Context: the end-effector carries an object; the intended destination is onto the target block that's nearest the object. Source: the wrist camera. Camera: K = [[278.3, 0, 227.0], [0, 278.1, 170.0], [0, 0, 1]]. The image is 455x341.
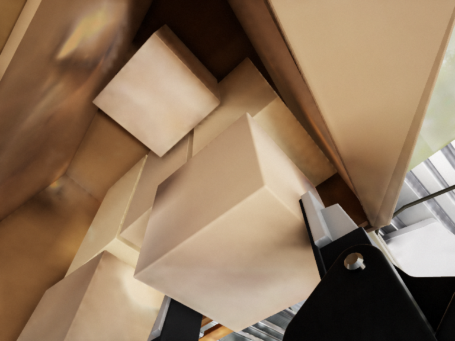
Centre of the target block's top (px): (265, 170)
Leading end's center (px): (237, 185)
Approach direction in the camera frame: [-0.07, -0.52, 0.85]
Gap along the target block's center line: 2 mm
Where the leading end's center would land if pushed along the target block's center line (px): (236, 183)

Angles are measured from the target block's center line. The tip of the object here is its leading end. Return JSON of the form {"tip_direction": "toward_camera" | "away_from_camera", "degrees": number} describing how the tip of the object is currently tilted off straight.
{"tip_direction": "toward_camera", "degrees": 2}

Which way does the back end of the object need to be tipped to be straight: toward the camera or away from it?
The back end needs to be tipped toward the camera.

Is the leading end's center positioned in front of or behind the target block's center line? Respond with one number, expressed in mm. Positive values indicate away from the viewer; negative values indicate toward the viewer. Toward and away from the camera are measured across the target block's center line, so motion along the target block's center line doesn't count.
3

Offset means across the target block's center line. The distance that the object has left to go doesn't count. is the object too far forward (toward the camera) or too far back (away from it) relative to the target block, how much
too far back, 3 mm

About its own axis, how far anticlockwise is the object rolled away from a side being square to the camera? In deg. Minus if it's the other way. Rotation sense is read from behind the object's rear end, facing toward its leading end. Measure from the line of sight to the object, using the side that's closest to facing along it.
35
